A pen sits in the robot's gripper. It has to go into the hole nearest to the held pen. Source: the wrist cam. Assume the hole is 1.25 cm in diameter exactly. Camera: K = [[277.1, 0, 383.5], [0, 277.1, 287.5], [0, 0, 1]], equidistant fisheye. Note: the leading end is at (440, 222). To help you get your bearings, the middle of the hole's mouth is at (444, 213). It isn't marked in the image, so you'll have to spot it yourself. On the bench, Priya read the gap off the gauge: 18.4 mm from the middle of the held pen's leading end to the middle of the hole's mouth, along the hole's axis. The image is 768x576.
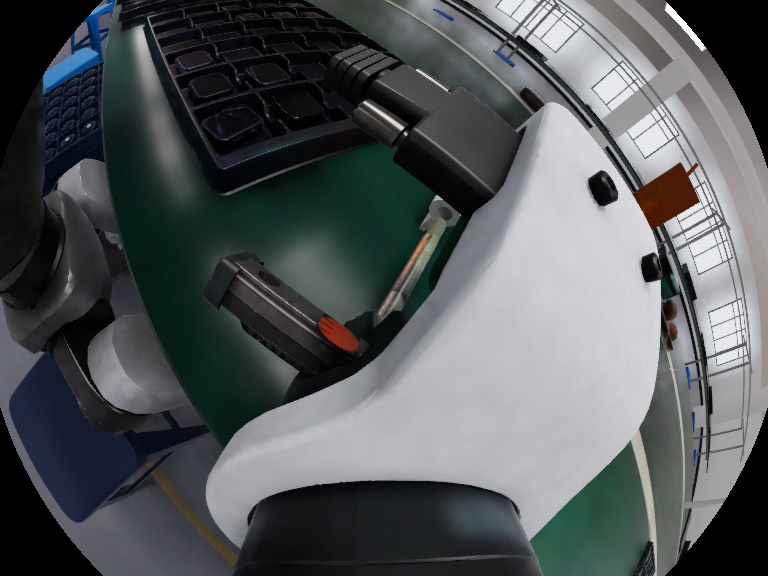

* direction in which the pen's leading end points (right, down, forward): [0.48, -0.77, 0.43]
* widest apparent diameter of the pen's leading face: 14 px
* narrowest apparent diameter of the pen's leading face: 9 px
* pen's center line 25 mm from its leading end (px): (426, 247)
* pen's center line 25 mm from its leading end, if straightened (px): (427, 245)
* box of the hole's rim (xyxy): [436, 206, 452, 220]
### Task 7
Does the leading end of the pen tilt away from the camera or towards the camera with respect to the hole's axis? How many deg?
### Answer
5° towards
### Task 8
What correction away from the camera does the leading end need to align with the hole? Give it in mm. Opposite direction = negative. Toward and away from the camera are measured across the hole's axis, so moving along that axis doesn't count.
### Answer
+7.1
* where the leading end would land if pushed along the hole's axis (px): (448, 207)
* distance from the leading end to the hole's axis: 7.2 mm
